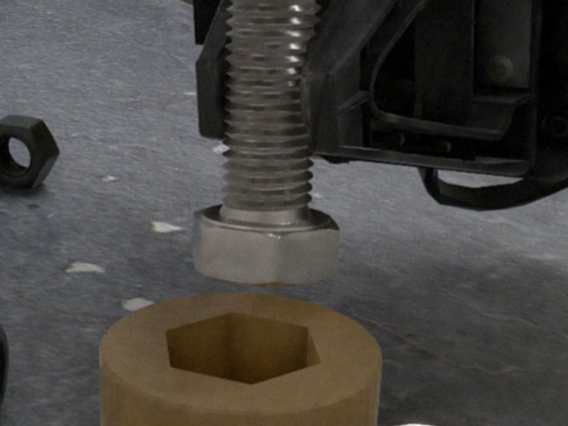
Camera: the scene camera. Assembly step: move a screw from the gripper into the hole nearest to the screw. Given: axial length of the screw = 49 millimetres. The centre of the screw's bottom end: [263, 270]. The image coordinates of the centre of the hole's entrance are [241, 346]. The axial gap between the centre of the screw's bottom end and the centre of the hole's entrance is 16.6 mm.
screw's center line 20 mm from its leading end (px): [267, 157]
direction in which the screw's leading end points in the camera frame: [-0.05, 0.95, 0.31]
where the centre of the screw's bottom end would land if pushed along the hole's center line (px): [260, 355]
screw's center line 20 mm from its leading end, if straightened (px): [267, 161]
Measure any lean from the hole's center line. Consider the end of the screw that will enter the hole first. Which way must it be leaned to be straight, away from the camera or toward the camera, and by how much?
Away from the camera, 8.2°
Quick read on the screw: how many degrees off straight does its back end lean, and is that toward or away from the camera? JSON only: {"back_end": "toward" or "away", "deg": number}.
{"back_end": "away", "deg": 8.2}
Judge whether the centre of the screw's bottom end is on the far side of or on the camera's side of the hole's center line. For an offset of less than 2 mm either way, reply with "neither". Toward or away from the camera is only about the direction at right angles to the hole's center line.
camera's side
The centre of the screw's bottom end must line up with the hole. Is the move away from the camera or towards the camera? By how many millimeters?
3.6 mm away
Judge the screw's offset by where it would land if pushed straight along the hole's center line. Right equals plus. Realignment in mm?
-3.4 mm
